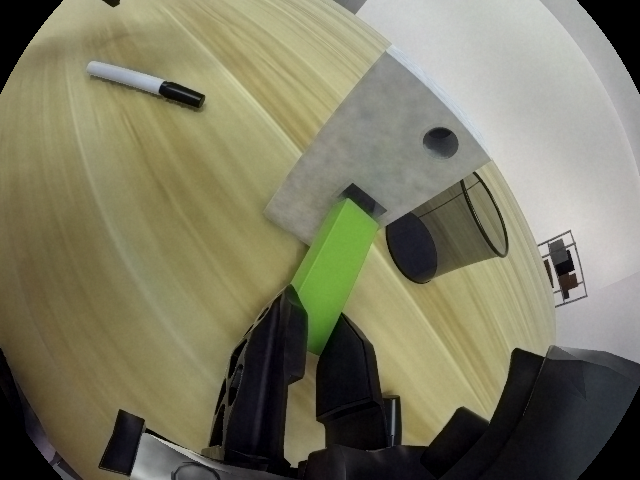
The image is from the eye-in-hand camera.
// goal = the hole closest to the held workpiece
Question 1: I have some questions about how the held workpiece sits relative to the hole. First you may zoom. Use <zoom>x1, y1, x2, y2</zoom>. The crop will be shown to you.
<zoom>200, 140, 430, 370</zoom>
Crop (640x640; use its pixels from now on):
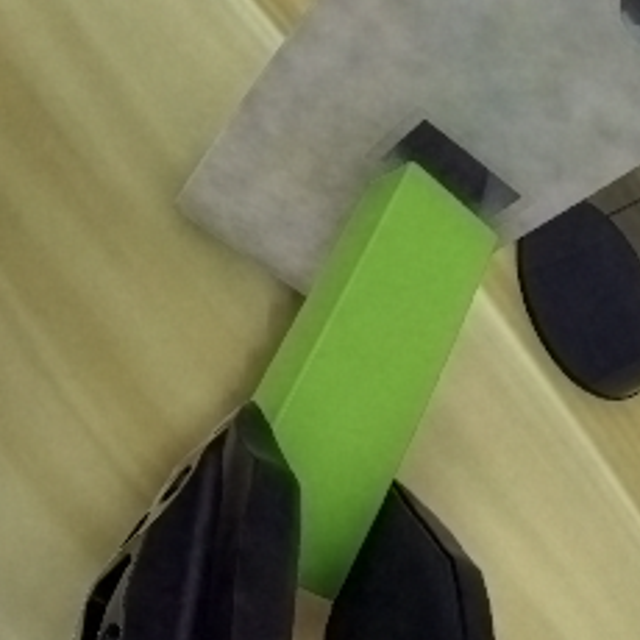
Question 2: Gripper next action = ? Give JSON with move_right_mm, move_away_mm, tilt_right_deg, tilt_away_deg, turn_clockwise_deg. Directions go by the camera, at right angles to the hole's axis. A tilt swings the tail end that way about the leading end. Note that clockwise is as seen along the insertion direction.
{"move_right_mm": 0.9, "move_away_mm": -4.7, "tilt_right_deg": 5, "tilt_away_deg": -9, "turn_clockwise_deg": -6}
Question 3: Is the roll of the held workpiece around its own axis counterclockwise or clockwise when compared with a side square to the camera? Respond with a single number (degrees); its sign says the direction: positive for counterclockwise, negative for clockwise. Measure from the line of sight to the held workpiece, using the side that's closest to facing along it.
-26.7
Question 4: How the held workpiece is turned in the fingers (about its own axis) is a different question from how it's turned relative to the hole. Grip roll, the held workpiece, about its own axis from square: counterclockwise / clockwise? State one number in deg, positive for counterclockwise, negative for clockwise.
-1.6
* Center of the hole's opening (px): [450, 177]
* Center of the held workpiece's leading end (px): [435, 207]
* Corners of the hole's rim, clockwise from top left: [379, 159], [424, 118], [522, 197], [472, 230]
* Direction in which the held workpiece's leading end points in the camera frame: [0.43, -0.81, 0.40]
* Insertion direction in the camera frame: [0.34, -0.76, 0.56]
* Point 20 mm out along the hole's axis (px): [423, 254]
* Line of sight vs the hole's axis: 44.5°
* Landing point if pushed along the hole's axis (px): [440, 192]
